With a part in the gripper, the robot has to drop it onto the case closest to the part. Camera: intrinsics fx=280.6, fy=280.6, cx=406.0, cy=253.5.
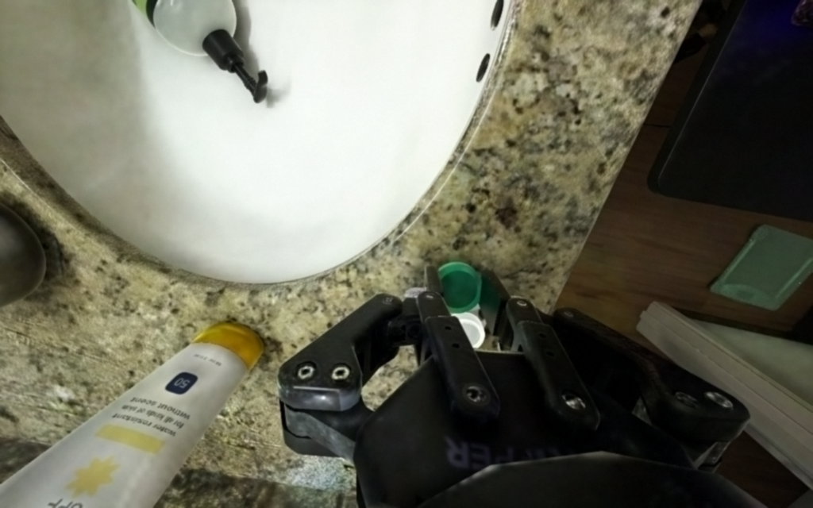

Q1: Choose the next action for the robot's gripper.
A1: Tilt the part's back end 6° left and 12° to the far side, pivoting on its leading end. Shift the part 7.3 mm right and 18.6 mm to the far side. Then guide it straight on.

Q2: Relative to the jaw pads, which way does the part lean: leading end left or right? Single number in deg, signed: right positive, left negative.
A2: 0

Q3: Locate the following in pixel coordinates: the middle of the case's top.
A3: (470, 295)

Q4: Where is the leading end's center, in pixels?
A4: (455, 285)

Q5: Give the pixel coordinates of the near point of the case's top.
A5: (465, 279)

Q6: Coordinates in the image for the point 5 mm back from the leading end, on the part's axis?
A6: (456, 287)

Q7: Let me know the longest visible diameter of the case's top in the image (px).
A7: 39 px

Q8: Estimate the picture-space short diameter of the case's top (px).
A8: 33 px

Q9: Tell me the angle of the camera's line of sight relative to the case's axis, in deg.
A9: 32°

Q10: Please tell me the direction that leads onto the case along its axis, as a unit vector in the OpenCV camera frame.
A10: [0.03, -0.37, 0.93]

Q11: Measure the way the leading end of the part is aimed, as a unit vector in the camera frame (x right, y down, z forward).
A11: [0.01, -0.15, 0.99]

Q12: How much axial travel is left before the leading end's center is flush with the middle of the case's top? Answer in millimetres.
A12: 13.5 mm

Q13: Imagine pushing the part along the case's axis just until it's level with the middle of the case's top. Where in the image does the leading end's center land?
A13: (452, 276)

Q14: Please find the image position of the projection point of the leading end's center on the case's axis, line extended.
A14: (474, 306)

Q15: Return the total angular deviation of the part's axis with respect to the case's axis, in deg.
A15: 13°
